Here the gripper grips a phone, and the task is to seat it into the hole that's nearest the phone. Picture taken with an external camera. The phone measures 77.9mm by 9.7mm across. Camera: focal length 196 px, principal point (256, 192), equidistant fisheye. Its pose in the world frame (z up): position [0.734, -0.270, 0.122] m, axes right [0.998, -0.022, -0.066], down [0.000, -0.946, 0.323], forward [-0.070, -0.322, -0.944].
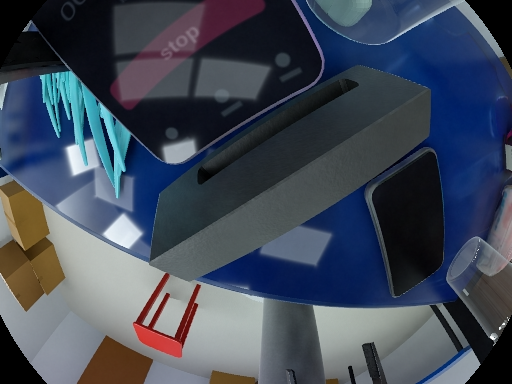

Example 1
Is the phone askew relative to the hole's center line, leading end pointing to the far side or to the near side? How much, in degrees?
1 degree to the near side
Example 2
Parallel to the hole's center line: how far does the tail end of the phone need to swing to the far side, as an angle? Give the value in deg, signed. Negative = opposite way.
-1
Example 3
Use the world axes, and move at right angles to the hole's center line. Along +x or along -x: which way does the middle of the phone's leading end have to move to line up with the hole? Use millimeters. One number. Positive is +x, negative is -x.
8.6
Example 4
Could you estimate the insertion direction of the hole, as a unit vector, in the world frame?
[0.45, -0.76, -0.46]
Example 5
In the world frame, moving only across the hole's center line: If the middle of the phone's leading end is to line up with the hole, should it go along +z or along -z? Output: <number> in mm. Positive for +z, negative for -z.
-0.1
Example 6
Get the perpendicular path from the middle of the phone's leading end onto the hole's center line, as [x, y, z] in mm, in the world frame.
[8.6, 5.2, -0.1]
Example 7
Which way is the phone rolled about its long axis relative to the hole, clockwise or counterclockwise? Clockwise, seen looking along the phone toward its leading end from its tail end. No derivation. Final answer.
Clockwise
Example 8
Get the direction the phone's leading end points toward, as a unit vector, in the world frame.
[0.47, -0.76, -0.45]
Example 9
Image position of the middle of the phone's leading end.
(244, 121)
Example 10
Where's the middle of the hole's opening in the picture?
(275, 124)
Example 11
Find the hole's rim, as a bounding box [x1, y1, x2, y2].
[197, 77, 362, 187]
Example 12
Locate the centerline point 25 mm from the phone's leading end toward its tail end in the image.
(205, 70)
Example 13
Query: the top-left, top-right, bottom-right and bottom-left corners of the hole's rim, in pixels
(197, 169), (342, 77), (362, 84), (197, 187)
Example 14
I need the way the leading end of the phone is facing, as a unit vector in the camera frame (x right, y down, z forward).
[0.51, 0.57, 0.64]
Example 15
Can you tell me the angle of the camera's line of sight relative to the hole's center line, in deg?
62
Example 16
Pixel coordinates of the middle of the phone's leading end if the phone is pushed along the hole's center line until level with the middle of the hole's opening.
(255, 137)
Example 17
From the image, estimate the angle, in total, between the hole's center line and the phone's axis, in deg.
1
